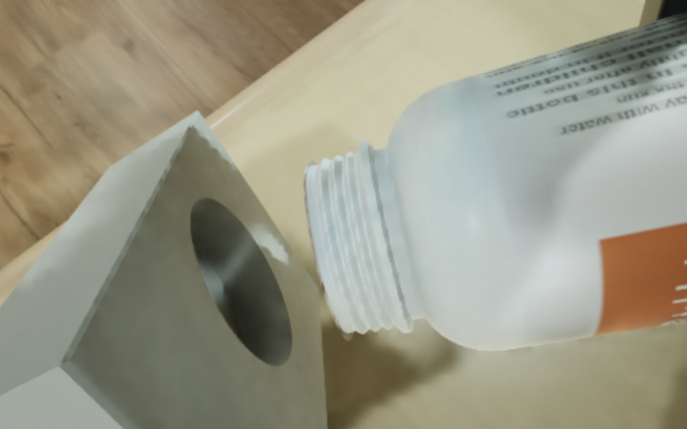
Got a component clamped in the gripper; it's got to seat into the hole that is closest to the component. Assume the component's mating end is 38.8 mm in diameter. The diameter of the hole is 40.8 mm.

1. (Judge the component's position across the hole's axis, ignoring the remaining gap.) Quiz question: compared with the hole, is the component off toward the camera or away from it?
Toward it
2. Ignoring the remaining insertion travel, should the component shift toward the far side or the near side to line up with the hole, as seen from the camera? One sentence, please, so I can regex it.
It should shift toward the far side.
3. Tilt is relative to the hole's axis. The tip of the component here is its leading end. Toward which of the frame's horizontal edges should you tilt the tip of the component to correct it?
Toward the bottom edge
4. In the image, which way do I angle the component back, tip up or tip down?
Tip down
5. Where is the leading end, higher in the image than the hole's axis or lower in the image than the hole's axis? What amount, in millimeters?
lower, 2.3 mm
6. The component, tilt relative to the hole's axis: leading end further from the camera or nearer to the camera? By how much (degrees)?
nearer, 1°
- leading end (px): (329, 249)
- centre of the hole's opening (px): (245, 279)
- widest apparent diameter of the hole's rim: 184 px
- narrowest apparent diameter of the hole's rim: 66 px
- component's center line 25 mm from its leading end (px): (455, 221)
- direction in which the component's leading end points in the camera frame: [-0.93, 0.21, 0.30]
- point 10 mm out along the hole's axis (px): (284, 260)
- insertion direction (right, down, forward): [-0.84, 0.43, 0.32]
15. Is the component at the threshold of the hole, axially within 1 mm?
no
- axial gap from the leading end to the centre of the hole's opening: 20.4 mm
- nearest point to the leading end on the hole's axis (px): (326, 238)
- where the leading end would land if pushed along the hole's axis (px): (246, 290)
